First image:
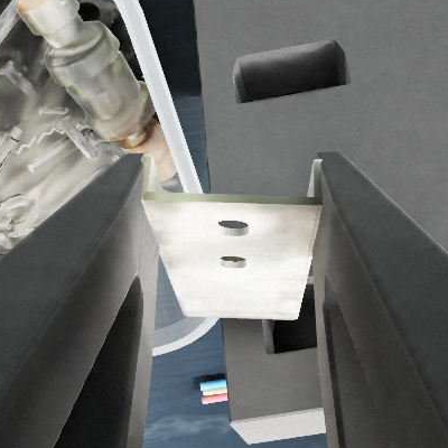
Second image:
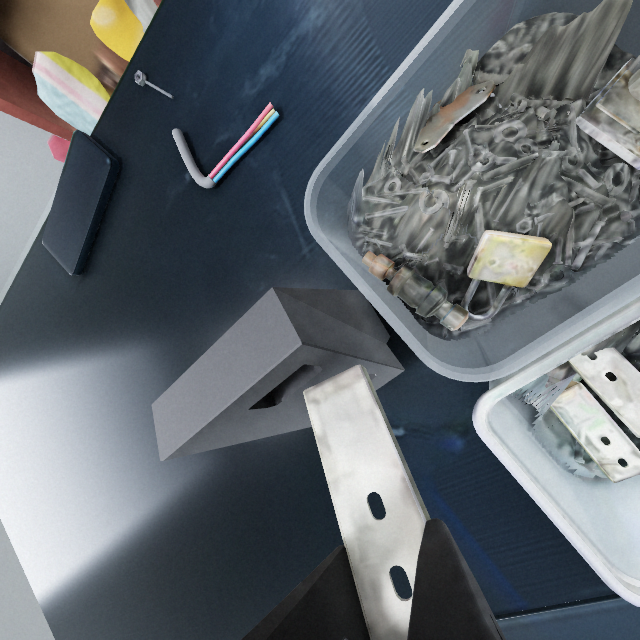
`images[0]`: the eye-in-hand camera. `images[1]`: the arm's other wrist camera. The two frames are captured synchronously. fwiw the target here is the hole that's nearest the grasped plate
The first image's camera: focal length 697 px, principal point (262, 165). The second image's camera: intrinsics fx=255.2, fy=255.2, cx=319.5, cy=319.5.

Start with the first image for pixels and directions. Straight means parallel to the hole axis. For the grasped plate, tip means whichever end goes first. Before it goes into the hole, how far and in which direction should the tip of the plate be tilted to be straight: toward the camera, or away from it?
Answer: 8° toward the camera
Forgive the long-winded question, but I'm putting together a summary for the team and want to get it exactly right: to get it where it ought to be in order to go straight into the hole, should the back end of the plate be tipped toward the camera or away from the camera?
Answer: Away
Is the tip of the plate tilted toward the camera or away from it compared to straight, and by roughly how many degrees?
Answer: Away from the camera, 8°
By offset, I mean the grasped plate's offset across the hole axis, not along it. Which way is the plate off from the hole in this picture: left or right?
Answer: left
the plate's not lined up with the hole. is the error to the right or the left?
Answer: to the left
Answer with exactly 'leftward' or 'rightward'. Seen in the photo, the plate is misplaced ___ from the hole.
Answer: leftward
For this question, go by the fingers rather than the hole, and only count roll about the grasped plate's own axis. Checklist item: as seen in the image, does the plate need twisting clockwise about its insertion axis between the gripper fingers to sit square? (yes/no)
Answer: No
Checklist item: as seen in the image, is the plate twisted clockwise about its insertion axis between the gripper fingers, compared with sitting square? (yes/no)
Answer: Yes
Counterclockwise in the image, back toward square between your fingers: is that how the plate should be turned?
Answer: Yes
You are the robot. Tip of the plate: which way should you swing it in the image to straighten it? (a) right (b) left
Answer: a
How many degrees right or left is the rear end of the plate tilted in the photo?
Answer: 7° right.
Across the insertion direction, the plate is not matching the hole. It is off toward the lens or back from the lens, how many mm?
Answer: Back from the lens, 5 mm.
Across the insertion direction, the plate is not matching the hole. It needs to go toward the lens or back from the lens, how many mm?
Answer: Toward the lens, 5 mm.
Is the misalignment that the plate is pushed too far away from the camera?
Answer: Yes
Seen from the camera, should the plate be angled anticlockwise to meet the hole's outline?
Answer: Yes
